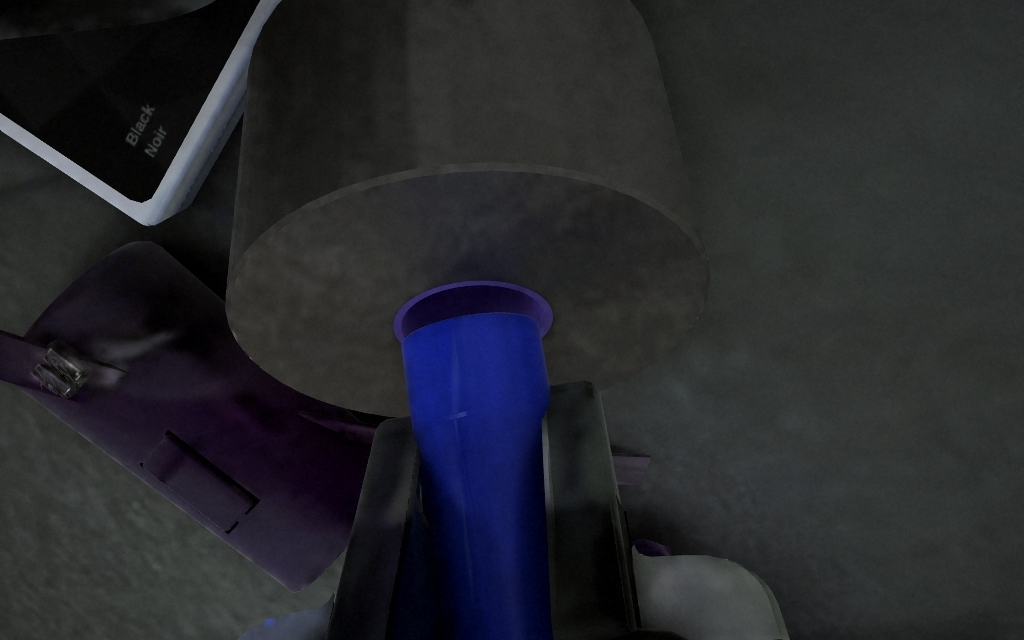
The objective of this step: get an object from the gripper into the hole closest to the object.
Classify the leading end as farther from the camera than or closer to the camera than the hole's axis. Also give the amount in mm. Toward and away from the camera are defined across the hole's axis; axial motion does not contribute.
Closer, 9 mm

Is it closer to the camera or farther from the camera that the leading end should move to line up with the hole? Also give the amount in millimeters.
Farther, 9 mm

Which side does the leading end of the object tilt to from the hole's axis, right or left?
Left

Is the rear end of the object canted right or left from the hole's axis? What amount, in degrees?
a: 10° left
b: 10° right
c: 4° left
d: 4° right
d

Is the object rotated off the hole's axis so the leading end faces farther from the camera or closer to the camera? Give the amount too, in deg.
Closer, 13°

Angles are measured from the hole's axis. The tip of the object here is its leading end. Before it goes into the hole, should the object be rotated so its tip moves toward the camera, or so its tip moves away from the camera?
It should be rotated so its tip moves away from the camera.
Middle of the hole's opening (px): (473, 324)
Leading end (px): (470, 335)
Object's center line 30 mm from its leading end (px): (509, 587)
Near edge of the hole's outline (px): (470, 285)
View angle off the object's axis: 74°
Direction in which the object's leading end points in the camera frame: [-0.16, -0.94, 0.29]

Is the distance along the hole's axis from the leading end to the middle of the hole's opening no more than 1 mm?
No
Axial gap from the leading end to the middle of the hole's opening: 7 mm
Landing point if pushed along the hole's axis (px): (467, 290)
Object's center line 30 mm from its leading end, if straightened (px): (488, 582)
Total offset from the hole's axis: 9 mm
